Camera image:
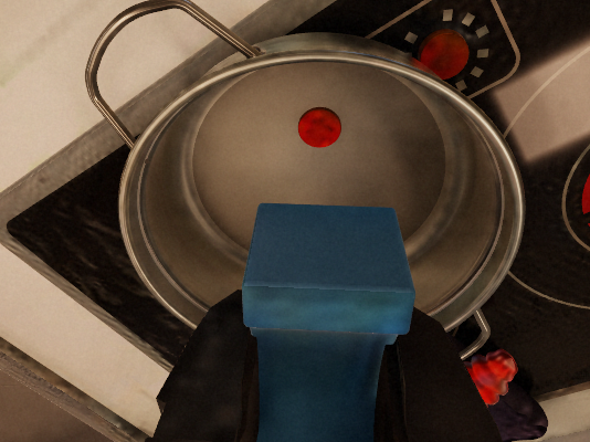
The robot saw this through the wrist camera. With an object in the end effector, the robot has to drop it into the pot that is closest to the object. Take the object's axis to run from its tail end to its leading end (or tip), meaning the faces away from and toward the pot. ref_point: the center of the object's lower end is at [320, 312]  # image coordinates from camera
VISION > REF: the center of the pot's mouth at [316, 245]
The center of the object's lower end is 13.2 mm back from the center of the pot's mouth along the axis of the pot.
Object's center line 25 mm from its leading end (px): [320, 397]
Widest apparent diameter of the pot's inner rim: 387 px
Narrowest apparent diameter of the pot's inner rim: 297 px
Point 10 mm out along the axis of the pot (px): [315, 273]
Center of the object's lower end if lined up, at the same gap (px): [315, 282]
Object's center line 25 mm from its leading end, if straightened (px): [319, 405]
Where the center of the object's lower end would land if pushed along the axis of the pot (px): [320, 274]
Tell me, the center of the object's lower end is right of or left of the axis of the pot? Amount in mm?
Right, 1.3 mm
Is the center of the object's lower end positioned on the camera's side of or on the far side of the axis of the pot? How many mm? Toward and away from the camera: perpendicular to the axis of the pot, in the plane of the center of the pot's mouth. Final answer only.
Far side, 10.1 mm
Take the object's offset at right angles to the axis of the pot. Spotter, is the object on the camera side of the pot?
No
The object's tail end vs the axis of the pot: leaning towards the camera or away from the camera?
Towards
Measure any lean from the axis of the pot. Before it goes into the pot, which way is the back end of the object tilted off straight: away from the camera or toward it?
The back end is tilted 6.4° toward the camera.
